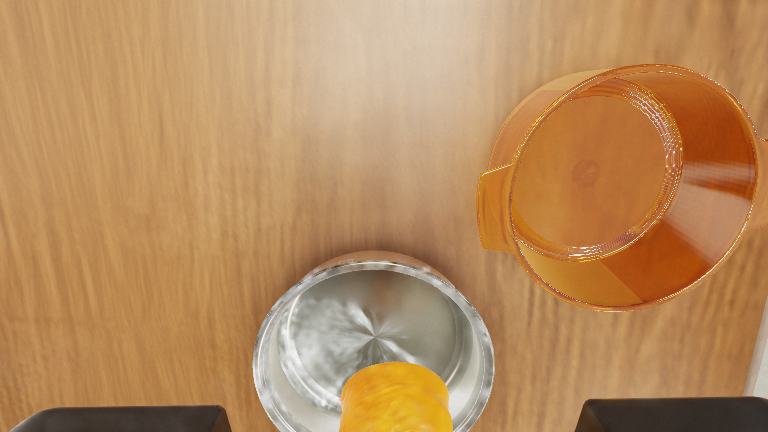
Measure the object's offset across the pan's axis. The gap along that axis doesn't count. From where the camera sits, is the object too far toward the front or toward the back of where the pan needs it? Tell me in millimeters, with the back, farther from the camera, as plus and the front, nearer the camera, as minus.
-5.7 mm

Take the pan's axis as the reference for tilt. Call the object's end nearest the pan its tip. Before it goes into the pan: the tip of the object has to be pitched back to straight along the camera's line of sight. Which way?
Away from the lens

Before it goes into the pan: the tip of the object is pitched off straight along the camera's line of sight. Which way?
Toward the lens

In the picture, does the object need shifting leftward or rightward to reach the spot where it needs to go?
It needs shifting leftward.

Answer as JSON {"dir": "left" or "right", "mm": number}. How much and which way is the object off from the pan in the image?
{"dir": "right", "mm": 7.9}
